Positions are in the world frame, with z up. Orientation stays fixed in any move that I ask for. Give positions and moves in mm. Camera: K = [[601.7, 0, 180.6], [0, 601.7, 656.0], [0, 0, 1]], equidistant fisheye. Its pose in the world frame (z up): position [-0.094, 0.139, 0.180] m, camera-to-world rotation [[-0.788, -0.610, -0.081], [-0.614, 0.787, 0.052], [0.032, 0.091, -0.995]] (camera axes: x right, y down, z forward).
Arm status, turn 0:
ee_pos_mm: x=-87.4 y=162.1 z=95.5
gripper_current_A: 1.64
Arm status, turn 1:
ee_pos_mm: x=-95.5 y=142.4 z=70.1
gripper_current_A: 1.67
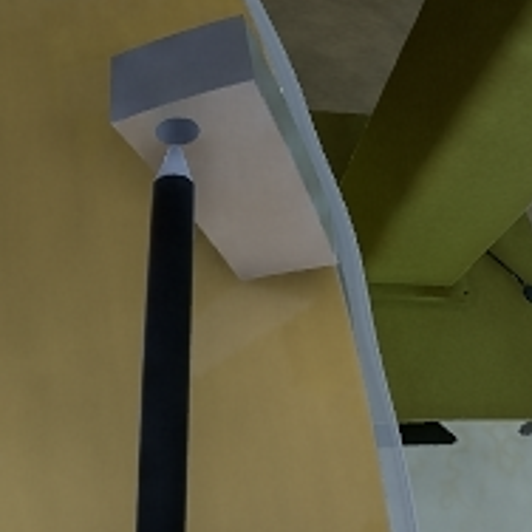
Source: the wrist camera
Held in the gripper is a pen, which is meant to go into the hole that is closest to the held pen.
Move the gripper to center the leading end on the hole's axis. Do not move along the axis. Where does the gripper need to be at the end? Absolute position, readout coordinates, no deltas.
x=-95.8 y=142.1 z=73.3
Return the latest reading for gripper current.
1.67 A
